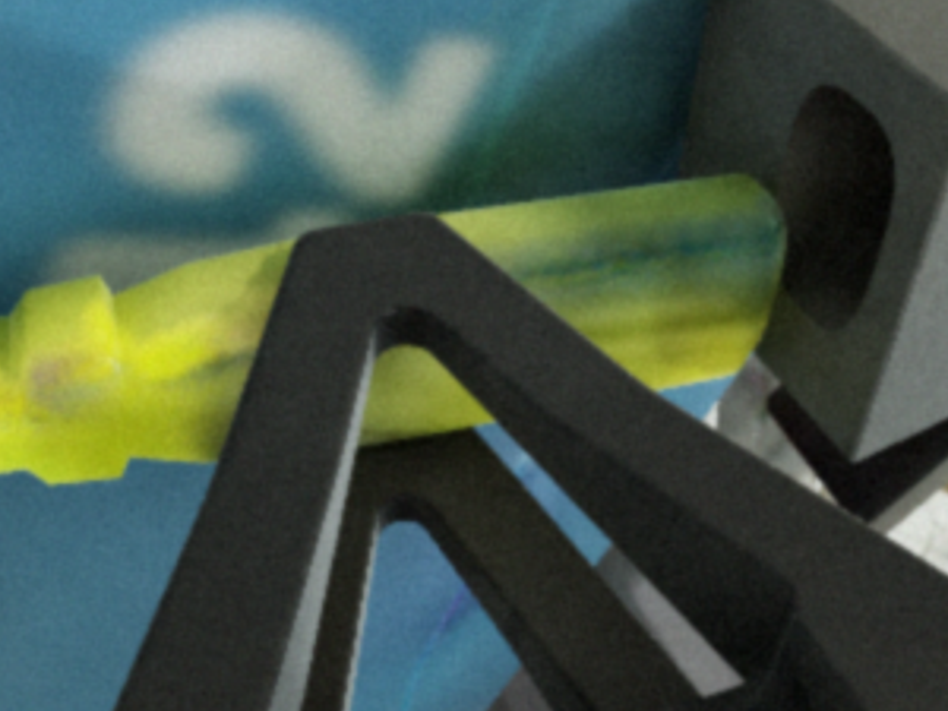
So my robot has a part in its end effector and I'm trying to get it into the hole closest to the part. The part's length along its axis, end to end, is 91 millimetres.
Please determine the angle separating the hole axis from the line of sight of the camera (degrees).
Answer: 53°
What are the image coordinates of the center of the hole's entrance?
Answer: [828, 211]
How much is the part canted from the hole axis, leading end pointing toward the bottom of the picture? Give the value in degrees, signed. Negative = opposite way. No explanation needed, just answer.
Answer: 10
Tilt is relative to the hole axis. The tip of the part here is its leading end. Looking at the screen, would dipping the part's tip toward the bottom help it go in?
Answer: No
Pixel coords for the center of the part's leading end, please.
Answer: [756, 272]
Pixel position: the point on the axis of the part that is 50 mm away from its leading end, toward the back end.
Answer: [344, 338]
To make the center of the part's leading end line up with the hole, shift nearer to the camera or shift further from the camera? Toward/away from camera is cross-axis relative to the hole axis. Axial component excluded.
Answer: Nearer
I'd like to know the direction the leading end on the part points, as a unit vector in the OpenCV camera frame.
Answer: [0.92, -0.11, 0.38]
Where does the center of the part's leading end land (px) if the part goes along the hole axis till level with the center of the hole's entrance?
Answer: [769, 267]
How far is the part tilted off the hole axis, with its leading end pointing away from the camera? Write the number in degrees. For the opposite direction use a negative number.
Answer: -5
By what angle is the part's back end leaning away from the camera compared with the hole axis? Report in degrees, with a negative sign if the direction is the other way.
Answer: 5
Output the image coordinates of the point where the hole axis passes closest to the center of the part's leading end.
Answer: [814, 216]
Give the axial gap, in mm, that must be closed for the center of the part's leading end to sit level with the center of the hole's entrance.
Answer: 2.0 mm
